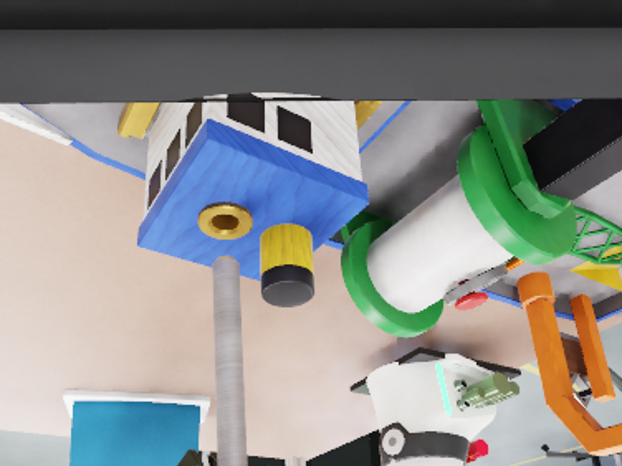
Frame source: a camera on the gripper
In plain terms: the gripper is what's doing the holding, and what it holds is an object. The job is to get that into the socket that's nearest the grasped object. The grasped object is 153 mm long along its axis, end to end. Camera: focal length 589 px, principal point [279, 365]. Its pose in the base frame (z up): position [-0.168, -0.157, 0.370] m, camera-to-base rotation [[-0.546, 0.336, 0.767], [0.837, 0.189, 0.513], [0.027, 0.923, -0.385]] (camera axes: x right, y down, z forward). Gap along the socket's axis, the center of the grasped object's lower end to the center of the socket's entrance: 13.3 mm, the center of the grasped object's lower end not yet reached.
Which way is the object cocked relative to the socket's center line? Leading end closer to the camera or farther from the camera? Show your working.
If it were straight, the object would be seen about 57° from end-on
It's seen about 64° from end-on
Its tail end leans 64 - 57 = 7° farther from the camera, so its leading end points closer to the camera
So: Closer
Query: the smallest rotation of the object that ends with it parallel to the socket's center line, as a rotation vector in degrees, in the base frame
[5, -5, 0]
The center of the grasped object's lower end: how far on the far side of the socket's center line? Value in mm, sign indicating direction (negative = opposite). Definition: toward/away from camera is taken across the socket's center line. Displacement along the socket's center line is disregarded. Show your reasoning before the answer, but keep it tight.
Leading end at [225, 258], socket at [225, 224]
Gap along the axis ≈ 13.3 mm
Pushed straight in, it lands at [225, 221]
Its miss has a component of 3.0 px closer to the camera
Scale that way ≈ 1.98 px/mm
Offset = 3.0 / 1.98 = 1.5 mm
So: -1.5
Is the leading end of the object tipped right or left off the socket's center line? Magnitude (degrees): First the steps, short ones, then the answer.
Leading end at [225, 258]
50 mm back along its center line: [231, 425]
If it were straight, that would be at [223, 419]
The difference has a component of 7.5 px right
At about 3.72 px/mm, that's 7.5 / 3.72 = 2.0 mm
Its tail end leans asin(2.0 / 50) = 2° that way, so its leading end points left
So: Left, 2 degrees
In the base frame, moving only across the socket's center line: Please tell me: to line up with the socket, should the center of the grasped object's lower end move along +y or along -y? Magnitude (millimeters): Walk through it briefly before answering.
Move right ≈ -0.1 mm, along [-0.47, 0.88, 0.00]
Move farther from the camera ≈ 1.5 mm, along [0.88, 0.47, 0.00]
y: -0.1 × 0.88 + 1.5 × 0.47 = 0.6 mm
So: +y, 0.6 mm
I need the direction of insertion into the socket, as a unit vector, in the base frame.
[0.00, 0.00, -1.00]
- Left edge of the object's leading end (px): [212, 258]
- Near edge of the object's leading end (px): [225, 253]
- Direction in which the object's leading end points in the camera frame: [-0.06, -0.96, 0.26]
